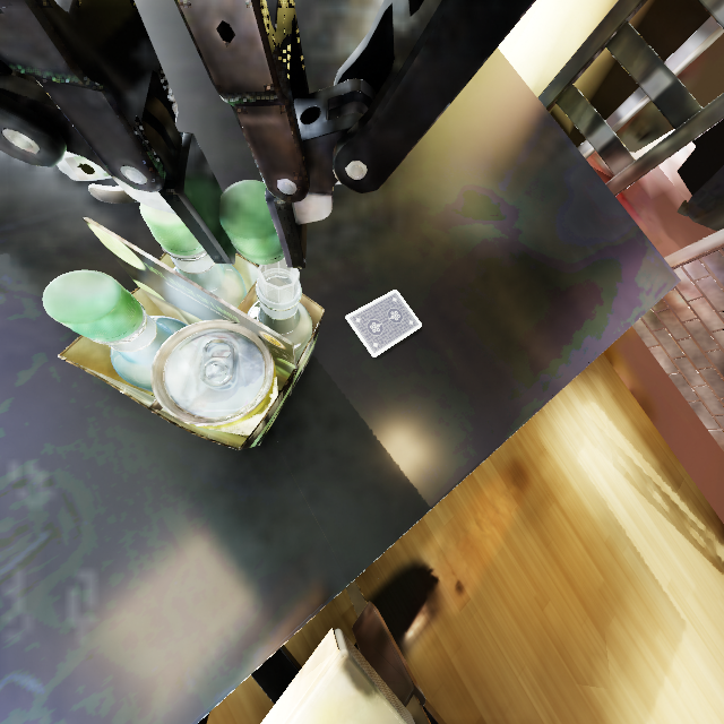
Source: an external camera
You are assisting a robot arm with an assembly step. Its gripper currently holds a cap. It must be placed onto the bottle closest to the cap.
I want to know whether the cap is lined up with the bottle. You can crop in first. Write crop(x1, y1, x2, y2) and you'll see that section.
crop(170, 200, 320, 350)
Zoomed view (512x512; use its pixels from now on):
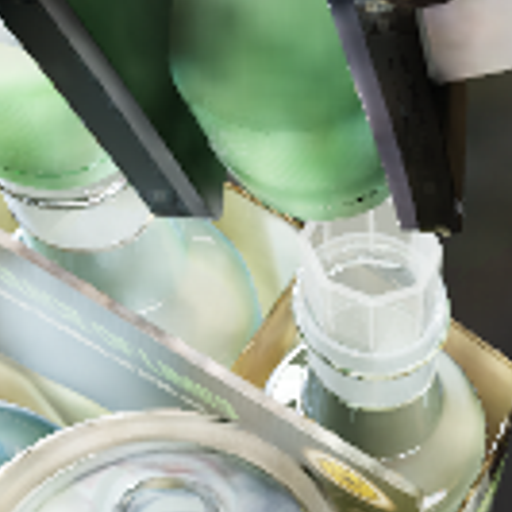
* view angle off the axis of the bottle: 35°

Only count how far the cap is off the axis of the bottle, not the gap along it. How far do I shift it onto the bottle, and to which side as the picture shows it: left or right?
5.6 mm to the right

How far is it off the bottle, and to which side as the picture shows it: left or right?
5.6 mm to the left
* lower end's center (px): [322, 131]
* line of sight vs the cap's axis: 35°
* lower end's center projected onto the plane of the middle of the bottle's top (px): [331, 225]
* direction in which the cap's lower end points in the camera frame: [-0.10, 0.13, 0.99]

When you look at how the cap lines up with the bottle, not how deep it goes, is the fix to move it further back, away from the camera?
No

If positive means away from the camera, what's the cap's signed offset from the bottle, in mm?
+3.1 mm

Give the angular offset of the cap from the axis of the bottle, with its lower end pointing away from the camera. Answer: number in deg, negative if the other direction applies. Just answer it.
8
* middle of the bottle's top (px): [371, 245]

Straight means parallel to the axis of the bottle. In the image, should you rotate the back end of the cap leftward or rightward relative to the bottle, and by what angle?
Rightward, 11°

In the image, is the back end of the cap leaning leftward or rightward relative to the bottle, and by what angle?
Leftward, 11°
